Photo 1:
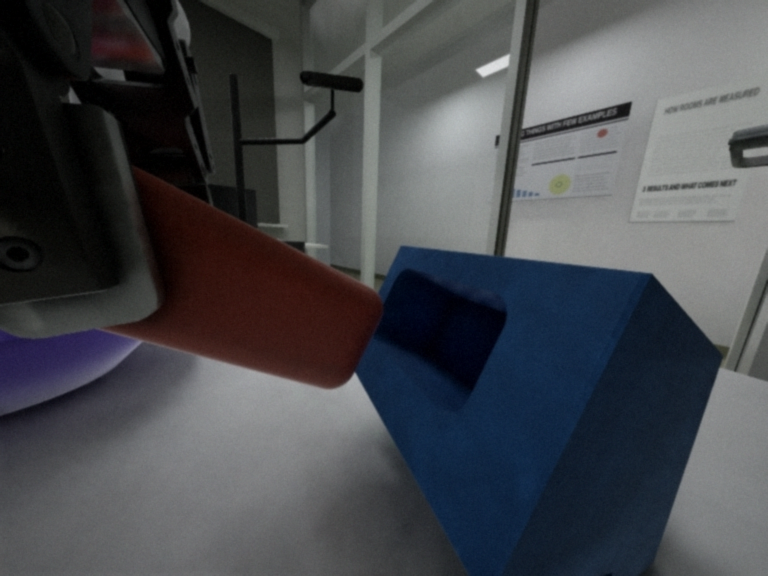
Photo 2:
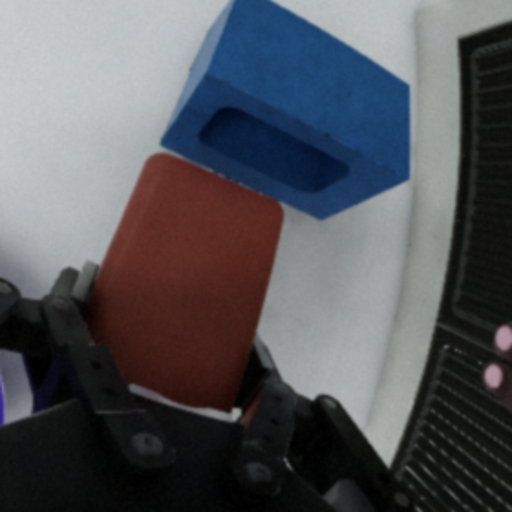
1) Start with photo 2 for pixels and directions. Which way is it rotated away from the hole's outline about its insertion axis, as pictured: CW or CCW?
CCW

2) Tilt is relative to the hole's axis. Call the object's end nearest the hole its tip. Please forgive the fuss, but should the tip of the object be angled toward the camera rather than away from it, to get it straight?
Yes

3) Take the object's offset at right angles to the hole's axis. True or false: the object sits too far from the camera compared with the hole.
True

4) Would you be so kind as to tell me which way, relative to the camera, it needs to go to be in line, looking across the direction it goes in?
Toward the camera

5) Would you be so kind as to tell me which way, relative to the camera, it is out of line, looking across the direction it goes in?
Away from the camera

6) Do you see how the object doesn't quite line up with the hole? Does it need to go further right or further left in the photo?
It needs to go further right.

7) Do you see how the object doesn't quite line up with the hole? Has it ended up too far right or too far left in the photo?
It's ended up too far left.
